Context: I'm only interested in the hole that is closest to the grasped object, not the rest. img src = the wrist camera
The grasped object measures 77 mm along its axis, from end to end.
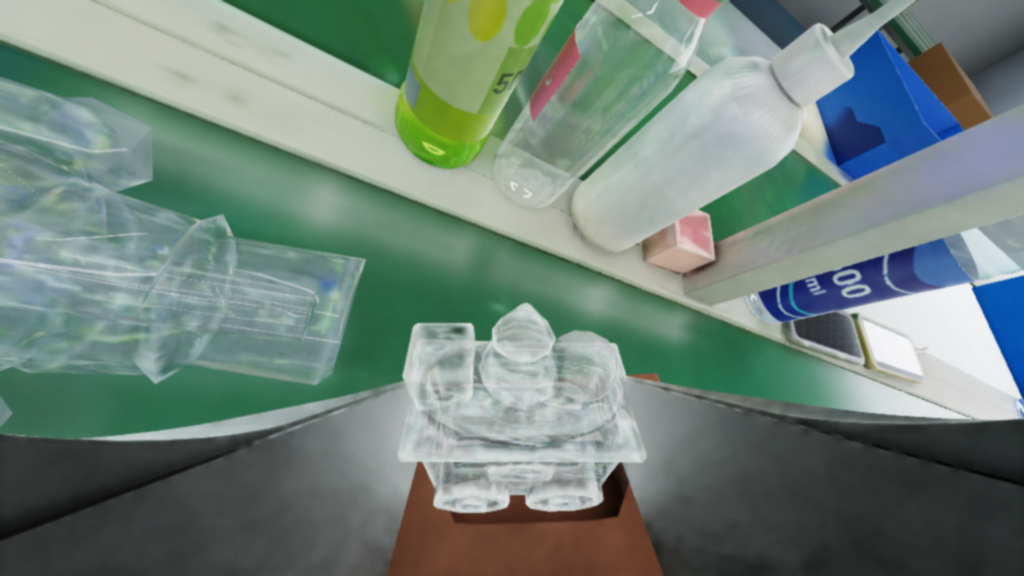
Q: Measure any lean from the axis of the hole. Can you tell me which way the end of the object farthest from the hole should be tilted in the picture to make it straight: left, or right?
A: Left

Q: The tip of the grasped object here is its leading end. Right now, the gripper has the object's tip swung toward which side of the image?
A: Left

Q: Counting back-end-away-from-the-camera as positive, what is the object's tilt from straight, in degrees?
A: -10.2 degrees

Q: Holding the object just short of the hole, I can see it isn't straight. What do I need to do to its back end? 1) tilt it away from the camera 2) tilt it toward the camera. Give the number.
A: 1

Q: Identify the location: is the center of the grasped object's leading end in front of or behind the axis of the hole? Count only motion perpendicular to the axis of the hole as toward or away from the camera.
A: Behind

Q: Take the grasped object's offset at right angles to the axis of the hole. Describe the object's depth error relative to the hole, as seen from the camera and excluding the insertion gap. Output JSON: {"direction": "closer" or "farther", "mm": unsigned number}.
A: {"direction": "farther", "mm": 1}
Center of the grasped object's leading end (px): [516, 457]
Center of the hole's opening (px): [532, 464]
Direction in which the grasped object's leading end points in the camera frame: [0.01, 0.70, 0.71]
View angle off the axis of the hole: 27.5°
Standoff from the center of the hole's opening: 4 mm
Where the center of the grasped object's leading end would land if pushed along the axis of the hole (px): [516, 463]
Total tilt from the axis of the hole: 10.5°
